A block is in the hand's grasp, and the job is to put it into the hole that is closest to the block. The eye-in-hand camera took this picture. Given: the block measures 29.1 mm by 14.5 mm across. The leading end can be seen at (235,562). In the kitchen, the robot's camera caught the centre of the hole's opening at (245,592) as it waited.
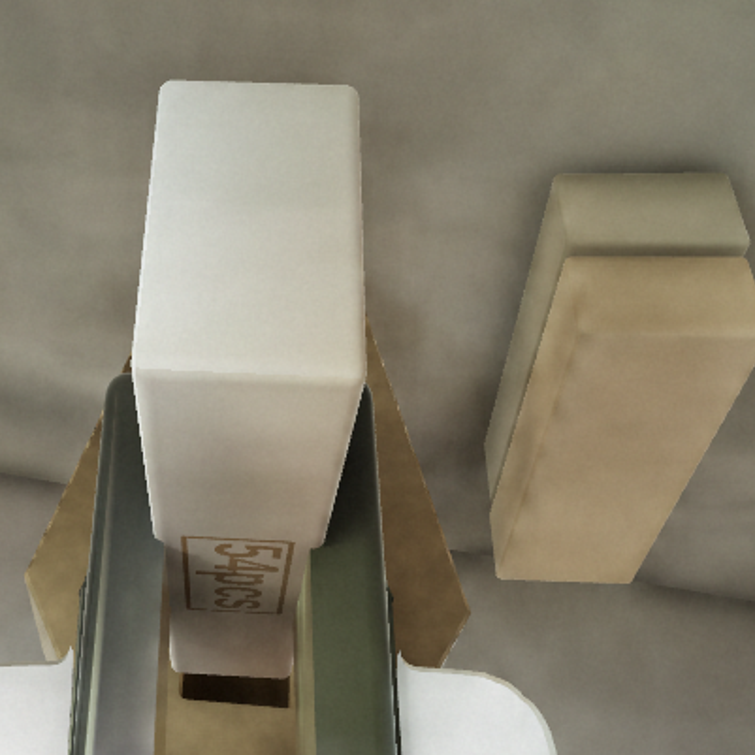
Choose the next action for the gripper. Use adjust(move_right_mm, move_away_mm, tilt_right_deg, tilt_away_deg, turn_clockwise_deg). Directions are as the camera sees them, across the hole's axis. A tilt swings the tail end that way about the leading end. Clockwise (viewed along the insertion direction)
adjust(1.8, -0.1, 1, 8, 1)
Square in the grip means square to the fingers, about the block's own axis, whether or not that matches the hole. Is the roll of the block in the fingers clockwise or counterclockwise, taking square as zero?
clockwise
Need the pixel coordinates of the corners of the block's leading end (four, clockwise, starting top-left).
(186,456), (293,461), (290,681), (170,673)
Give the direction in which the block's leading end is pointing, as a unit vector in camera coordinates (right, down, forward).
[0.03, 0.50, 0.86]
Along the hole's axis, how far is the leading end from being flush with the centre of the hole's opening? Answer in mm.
8 mm
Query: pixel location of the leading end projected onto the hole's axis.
(249,564)
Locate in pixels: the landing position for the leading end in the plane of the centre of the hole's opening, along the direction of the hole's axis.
(232,589)
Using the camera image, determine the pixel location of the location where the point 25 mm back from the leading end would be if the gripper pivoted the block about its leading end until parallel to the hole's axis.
(246,459)
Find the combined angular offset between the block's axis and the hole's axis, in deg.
8°
